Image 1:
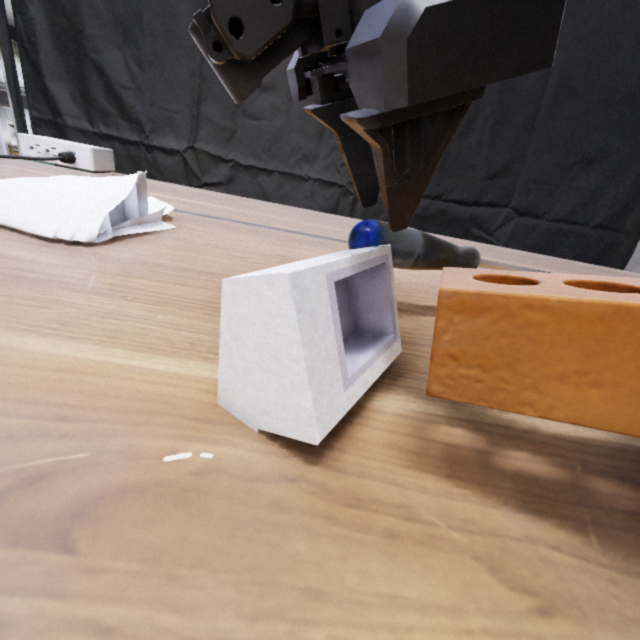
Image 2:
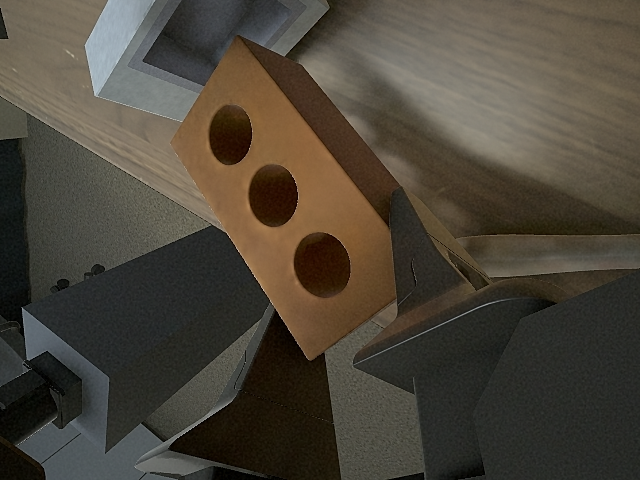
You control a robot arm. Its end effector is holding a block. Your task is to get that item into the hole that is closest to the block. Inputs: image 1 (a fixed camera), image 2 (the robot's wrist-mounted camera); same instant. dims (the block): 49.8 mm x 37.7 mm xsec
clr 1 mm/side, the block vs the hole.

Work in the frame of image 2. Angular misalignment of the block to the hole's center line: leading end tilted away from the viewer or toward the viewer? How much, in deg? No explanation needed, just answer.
toward, 1 deg
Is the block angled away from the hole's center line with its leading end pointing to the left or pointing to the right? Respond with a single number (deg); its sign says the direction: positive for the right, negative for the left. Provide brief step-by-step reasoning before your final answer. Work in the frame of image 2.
Leading end at [236, 102]
50 mm back along its center line: [306, 198]
If it were straight, that would be at [273, 212]
The difference has a component of 35.7 px to the right
At about 2.76 px/mm, that's 35.7 / 2.76 = 12.9 mm
Its rear end leans asin(12.9 / 50) = 15° that way, so its leading end points to the left
Final answer: -15
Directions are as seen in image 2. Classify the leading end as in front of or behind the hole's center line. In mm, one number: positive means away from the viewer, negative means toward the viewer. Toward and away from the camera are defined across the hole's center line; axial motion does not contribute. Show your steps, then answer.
Image 2: leading end at [236, 102], hole at [218, 36]
Image 1: leading end at [435, 322], hole at [369, 313]
Let g be the gap along the axis, d the offset away from image 2's camera, and s the offset to the right in image 2
s ≈ -1.4 mm
In image 2 it looks 23.8 mm out along the axis: 0.67 g + 0.74 d = 23.8
In image 1 it looks 25.7 mm out along the axis: 0.9 g - 0.18 d + 0.39 s = 25.7
Solving: g = 30.1 mm, d = 4.9 mm
Final answer: 4.9
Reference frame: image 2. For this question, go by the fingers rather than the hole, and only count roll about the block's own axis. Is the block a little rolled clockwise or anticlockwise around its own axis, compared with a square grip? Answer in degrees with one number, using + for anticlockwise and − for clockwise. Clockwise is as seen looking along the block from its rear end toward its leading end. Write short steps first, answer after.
Across its leading end, its midline runs from [205, 147] to [272, 50]
Square in the fingers, that would run from [210, 147] to [268, 48]
So it's rolled about 5° clockwise
Final answer: -5
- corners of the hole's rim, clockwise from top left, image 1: [334, 281], [385, 262], [393, 336], [348, 378]
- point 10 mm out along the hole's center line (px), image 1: [390, 313]
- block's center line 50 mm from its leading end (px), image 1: [592, 341]
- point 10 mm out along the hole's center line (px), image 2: [224, 54]
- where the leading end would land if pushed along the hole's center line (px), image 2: [217, 46]
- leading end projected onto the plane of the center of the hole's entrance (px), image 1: [366, 322]
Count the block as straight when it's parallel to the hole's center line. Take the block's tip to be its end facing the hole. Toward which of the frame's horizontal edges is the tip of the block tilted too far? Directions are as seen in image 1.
Toward the top edge
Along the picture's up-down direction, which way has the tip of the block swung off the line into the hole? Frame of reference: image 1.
Upward
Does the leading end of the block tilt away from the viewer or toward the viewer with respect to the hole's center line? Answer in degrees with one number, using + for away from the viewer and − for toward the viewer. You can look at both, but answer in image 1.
-13
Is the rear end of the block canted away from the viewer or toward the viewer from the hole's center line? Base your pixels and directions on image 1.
away
